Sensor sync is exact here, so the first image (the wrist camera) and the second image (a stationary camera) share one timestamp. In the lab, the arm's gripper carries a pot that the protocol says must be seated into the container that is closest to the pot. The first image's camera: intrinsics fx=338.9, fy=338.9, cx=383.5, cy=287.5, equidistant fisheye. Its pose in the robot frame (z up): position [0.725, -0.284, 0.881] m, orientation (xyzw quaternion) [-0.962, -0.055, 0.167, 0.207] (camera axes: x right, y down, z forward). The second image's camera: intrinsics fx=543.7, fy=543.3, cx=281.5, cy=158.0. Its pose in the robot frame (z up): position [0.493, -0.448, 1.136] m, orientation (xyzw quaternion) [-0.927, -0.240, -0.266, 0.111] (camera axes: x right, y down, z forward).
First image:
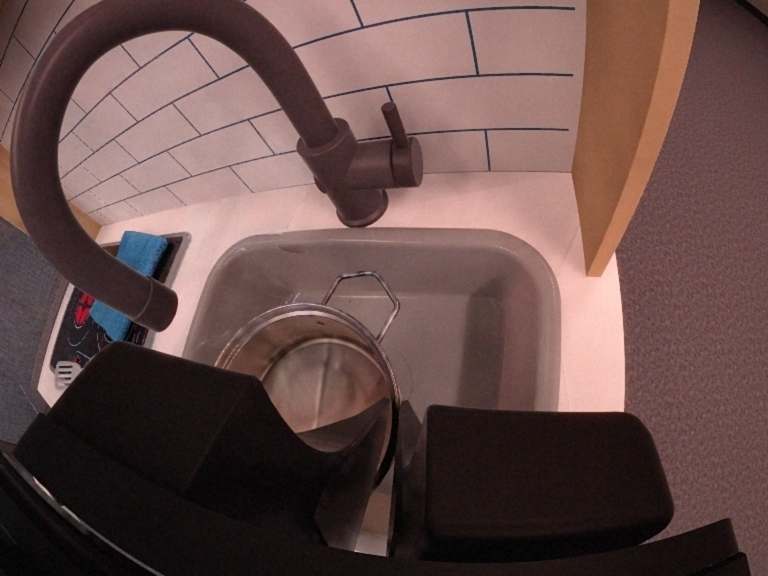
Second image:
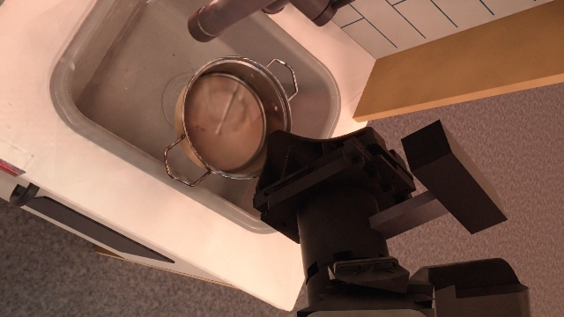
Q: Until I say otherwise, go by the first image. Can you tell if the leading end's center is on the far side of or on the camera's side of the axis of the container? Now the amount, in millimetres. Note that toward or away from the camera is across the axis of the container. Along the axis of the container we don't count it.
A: Camera's side, 12.9 mm

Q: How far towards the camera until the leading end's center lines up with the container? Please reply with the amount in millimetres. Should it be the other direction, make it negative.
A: -12.9
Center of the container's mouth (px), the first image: (320, 368)
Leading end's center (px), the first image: (319, 419)
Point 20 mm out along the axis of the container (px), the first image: (301, 360)
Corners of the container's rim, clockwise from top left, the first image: (226, 244), (539, 239), (511, 563), (165, 450)
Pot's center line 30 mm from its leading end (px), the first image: (286, 412)
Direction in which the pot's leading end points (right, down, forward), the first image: [0.30, 0.42, 0.85]
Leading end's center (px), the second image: (222, 123)
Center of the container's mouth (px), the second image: (221, 92)
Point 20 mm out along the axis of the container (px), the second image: (232, 87)
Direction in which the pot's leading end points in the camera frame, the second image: [-0.55, 0.08, 0.83]
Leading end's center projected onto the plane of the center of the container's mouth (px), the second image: (217, 124)
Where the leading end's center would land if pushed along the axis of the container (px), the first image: (327, 420)
